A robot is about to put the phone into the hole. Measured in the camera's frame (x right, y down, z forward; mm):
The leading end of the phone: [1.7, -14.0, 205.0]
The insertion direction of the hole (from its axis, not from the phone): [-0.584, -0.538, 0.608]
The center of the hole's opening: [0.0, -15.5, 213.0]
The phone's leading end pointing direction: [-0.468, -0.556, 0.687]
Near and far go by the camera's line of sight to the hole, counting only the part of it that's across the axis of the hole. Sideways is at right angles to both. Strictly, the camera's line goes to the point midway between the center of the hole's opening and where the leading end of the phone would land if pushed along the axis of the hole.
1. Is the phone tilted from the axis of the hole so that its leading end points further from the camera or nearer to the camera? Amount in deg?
Further, 7 deg
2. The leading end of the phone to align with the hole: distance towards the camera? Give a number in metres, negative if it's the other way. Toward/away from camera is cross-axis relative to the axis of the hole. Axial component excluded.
-0.005
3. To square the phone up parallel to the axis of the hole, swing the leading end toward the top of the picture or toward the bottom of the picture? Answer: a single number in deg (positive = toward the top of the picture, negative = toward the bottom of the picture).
-5
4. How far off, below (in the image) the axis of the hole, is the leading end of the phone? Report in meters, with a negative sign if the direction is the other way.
0.000
